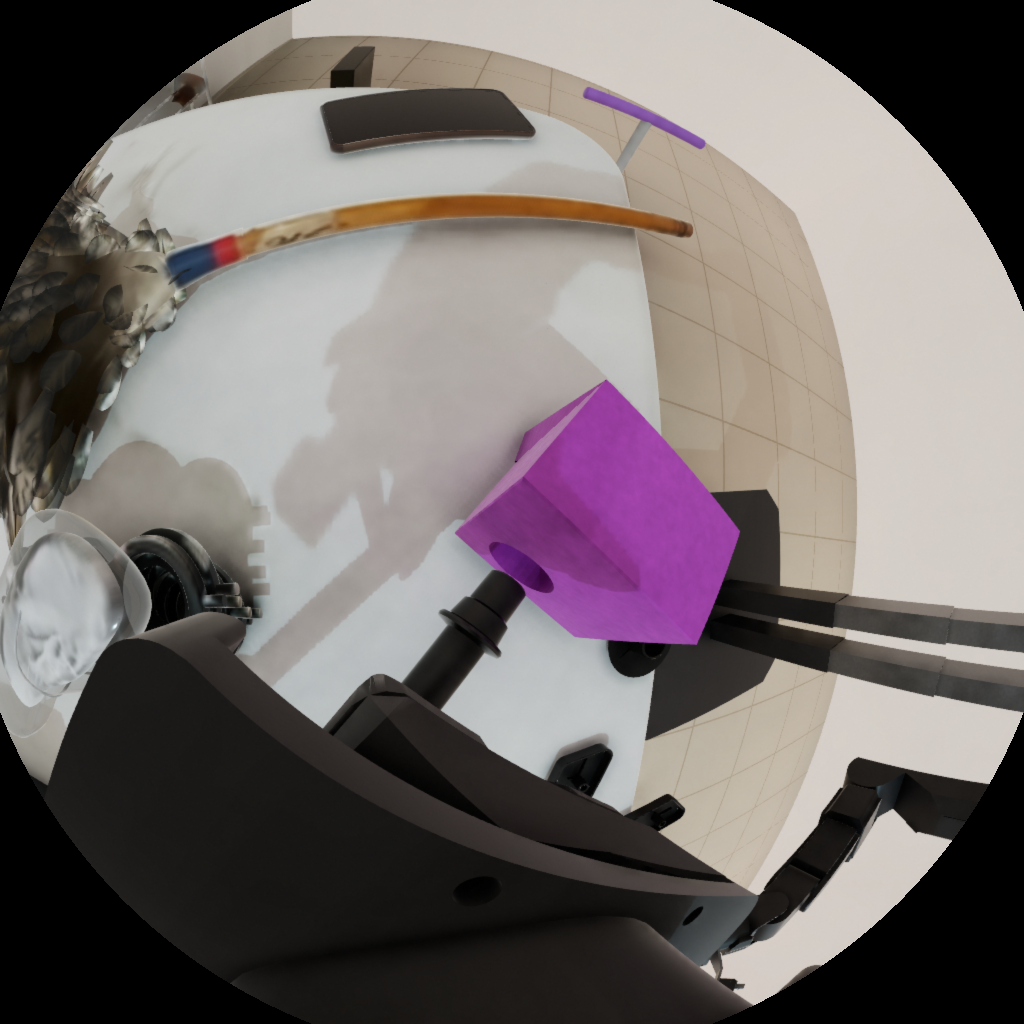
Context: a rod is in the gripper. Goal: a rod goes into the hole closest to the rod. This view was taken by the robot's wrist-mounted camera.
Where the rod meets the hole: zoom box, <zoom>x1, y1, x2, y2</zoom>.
<zoom>330, 470, 590, 730</zoom>
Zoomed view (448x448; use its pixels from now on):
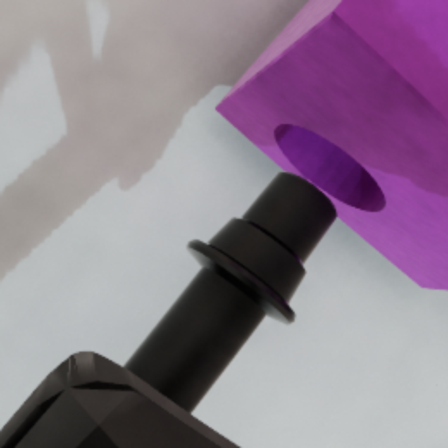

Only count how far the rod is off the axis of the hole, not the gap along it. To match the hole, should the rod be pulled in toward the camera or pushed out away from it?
Pushed out

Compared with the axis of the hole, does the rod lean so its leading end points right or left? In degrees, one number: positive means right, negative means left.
0

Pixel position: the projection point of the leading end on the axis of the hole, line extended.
(297, 211)

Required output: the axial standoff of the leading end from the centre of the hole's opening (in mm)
13 mm

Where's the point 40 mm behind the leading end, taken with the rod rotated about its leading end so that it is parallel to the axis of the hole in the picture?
(184, 352)

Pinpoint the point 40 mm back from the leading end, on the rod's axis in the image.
(185, 353)

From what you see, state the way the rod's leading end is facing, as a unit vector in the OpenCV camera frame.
[0.57, -0.70, 0.42]

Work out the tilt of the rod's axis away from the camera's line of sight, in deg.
74°

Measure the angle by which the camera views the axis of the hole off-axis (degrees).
71°

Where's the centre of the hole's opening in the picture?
(328, 169)

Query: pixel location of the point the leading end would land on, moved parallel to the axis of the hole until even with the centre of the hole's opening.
(342, 147)
